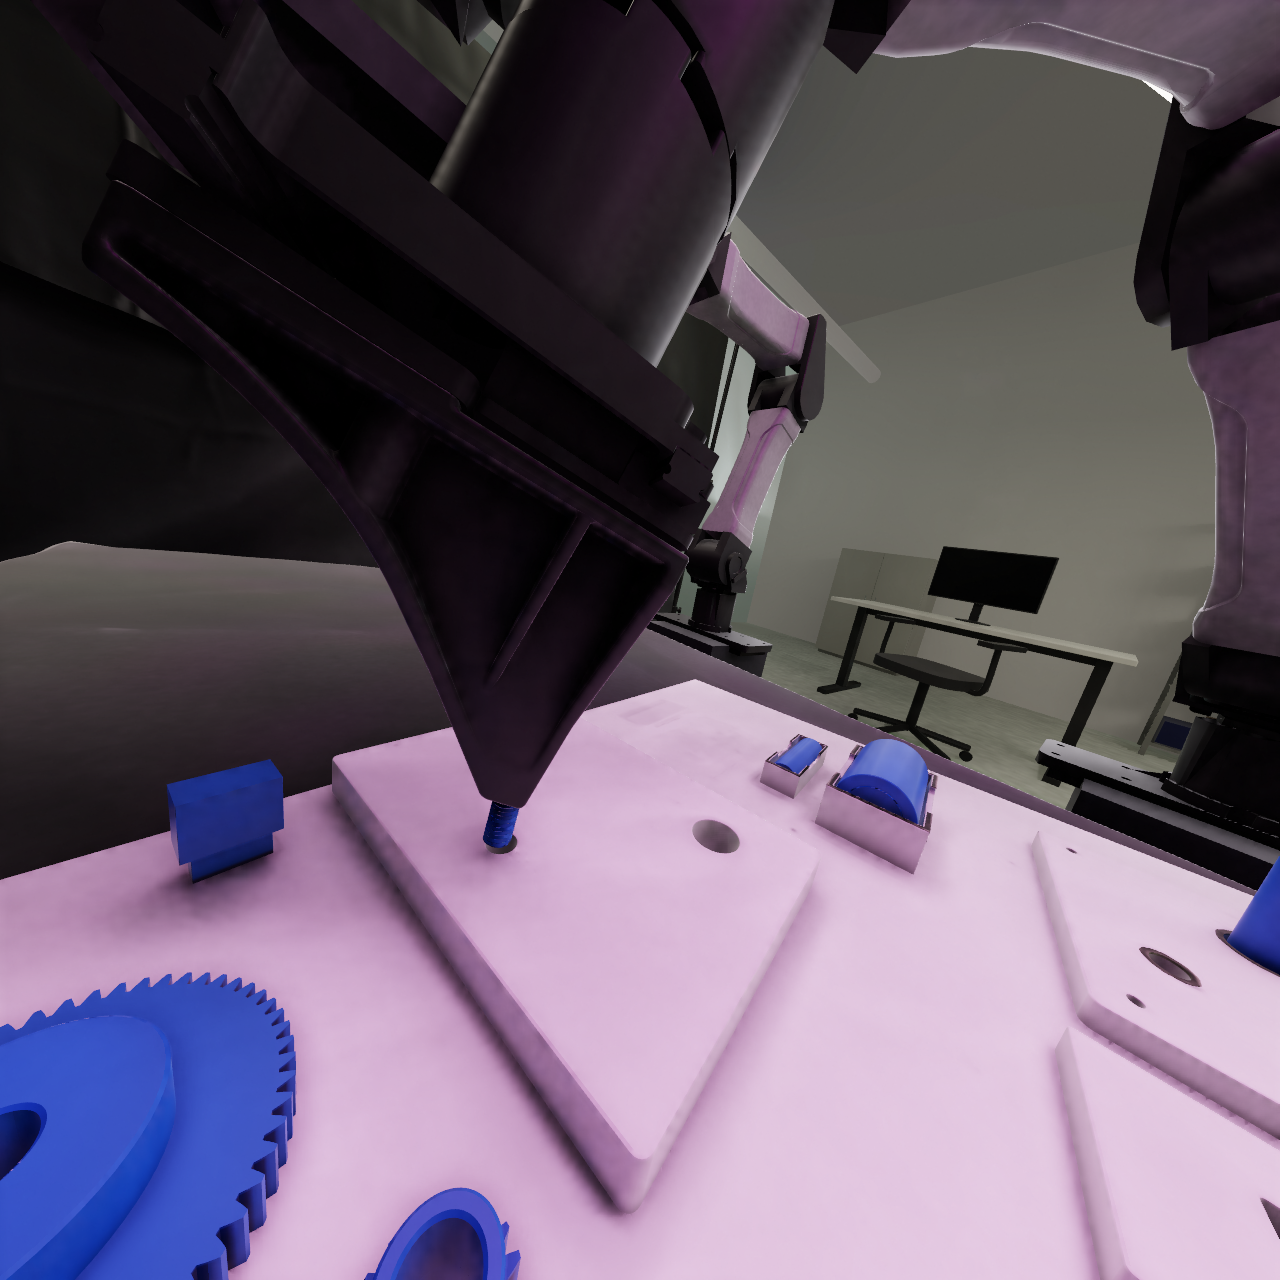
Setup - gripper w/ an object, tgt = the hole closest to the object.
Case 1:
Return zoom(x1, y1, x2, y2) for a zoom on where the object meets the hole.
zoom(450, 790, 550, 890)
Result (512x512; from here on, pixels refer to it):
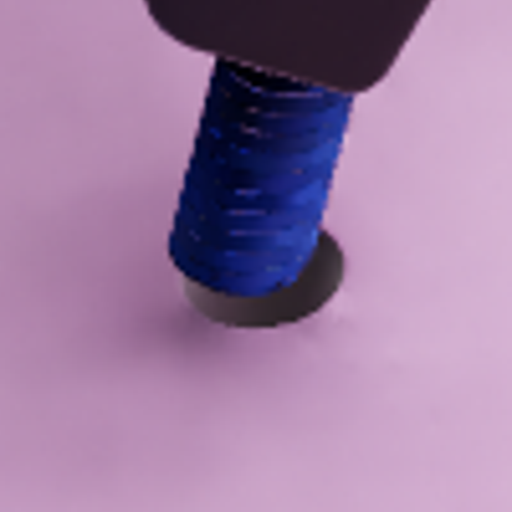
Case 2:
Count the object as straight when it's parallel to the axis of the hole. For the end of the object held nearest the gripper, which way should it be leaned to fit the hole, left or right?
left
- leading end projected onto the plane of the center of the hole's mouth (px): [234, 301]
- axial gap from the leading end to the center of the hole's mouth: 3.4 mm
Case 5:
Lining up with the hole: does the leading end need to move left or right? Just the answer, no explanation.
right
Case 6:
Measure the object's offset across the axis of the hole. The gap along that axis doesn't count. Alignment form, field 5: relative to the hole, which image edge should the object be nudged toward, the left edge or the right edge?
Right edge
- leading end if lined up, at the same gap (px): [270, 218]
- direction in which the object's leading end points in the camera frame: [-0.30, 0.94, 0.18]
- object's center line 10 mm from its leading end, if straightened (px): [255, 103]
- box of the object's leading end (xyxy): [165, 202, 311, 303]
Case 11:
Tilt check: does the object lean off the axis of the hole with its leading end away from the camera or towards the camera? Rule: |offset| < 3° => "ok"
ok
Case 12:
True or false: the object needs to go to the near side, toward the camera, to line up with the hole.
False
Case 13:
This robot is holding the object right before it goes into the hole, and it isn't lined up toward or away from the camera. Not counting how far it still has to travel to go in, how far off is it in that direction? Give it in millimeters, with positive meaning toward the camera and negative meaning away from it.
+2.7 mm
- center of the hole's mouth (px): [264, 267]
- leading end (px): [239, 251]
